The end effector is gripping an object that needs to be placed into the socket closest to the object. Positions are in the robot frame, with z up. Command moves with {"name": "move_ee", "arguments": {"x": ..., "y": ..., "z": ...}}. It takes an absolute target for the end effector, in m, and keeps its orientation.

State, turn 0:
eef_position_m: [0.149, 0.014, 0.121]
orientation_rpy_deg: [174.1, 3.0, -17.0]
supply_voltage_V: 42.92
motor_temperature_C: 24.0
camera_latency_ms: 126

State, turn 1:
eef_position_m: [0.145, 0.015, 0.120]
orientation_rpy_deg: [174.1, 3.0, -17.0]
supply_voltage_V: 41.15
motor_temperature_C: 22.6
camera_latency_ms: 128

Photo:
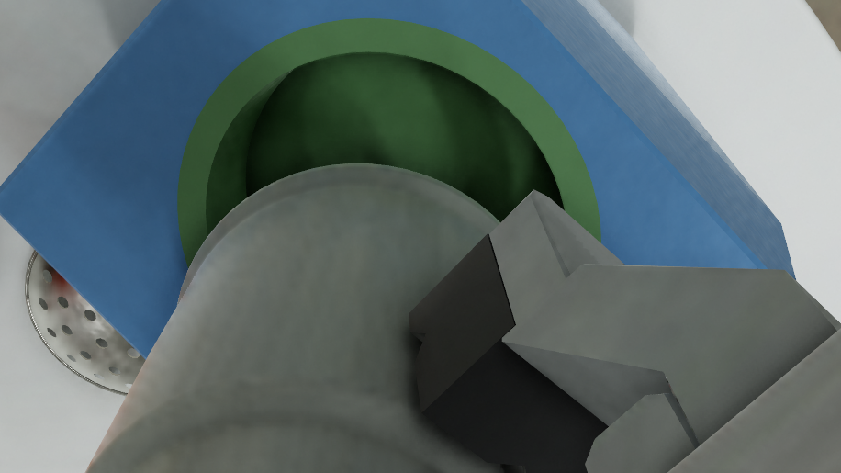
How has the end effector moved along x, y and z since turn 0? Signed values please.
[-0.004, 0.001, -0.001]
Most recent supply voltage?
41.15 V
